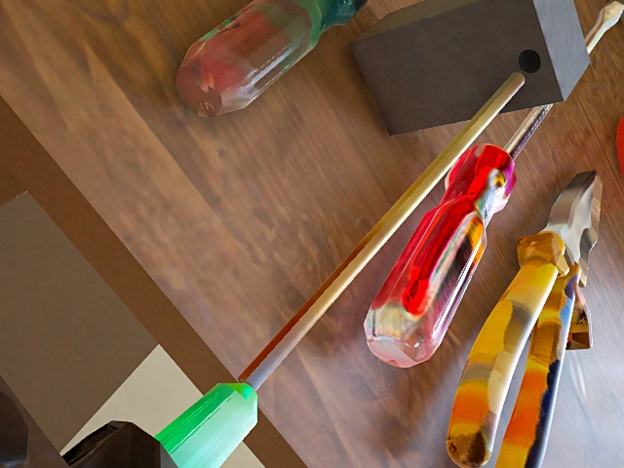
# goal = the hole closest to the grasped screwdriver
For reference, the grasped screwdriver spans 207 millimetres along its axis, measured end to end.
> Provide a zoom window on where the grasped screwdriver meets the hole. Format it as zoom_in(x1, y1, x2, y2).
zoom_in(460, 20, 560, 120)
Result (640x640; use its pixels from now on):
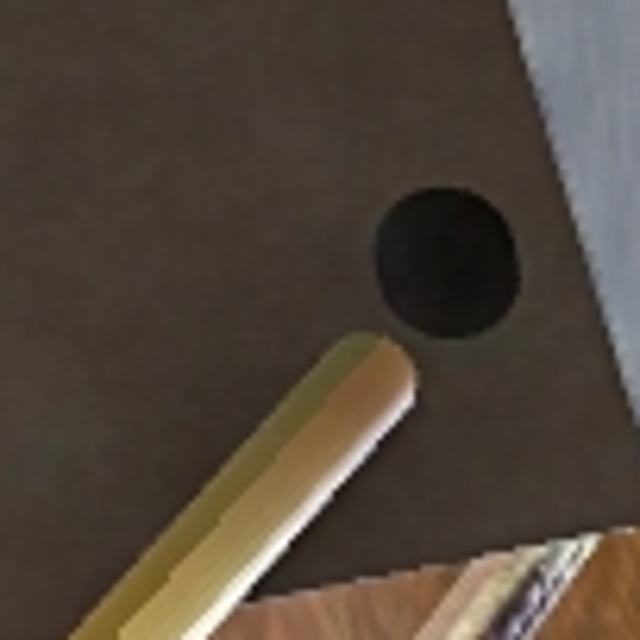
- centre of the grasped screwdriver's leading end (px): [374, 372]
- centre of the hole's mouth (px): [446, 264]
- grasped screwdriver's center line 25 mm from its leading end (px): [123, 621]
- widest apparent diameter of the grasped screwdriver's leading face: 96 px
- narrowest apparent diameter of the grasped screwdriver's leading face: 81 px
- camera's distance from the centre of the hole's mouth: 22.3 cm
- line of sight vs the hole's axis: 29°
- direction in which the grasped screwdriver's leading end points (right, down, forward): [0.61, -0.57, 0.55]
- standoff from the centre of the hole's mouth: 11 mm
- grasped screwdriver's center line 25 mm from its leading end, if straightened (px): [183, 615]
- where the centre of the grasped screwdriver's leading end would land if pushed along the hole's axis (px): [450, 276]
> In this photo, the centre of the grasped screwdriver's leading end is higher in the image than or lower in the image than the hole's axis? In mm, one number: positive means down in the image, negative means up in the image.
1
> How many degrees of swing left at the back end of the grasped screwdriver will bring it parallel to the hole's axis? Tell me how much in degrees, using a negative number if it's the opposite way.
-6
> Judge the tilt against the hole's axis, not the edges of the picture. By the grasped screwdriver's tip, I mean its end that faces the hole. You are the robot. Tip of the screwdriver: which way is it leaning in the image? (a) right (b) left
a
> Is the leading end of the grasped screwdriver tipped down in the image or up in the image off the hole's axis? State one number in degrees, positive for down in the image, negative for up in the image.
-3
